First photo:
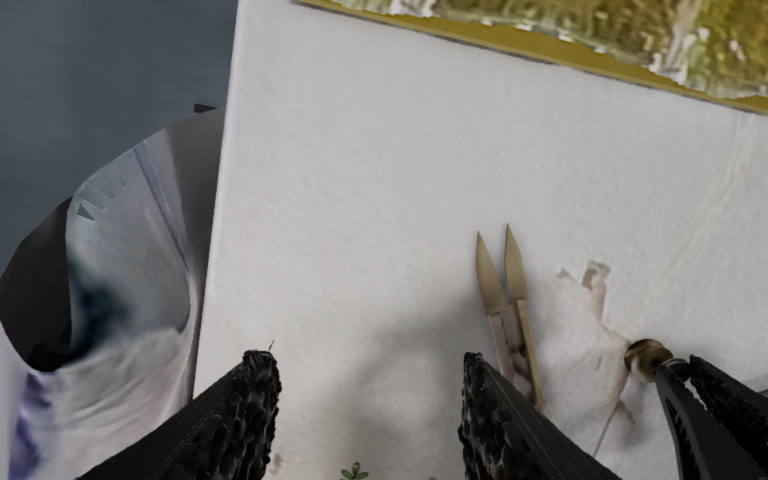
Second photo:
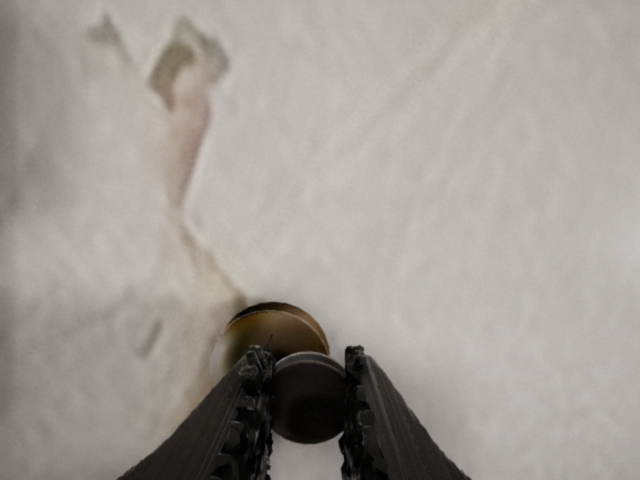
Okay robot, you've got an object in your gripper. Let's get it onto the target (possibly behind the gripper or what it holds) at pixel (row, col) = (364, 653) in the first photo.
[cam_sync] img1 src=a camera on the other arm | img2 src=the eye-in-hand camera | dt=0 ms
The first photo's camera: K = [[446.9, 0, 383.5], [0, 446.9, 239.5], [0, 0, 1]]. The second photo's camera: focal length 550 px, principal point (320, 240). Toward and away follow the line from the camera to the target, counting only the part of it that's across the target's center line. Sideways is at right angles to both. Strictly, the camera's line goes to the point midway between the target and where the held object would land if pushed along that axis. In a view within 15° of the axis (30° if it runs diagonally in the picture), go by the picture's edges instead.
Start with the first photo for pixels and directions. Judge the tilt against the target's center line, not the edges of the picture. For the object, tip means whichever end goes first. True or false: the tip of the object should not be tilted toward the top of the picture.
True
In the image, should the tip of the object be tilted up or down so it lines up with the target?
down
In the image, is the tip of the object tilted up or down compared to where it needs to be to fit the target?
up
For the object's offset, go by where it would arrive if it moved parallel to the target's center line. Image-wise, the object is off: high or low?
High
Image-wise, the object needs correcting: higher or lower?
Lower
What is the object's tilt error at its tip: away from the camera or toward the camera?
The tip is off by 9° toward the camera.
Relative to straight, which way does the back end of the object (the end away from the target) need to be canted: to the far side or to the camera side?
Camera side
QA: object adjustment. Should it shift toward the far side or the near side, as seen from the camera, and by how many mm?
Near side, 5.7 mm
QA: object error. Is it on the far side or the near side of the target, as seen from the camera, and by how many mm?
Far side, 5.7 mm
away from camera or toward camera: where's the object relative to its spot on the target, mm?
away from camera, 5.7 mm
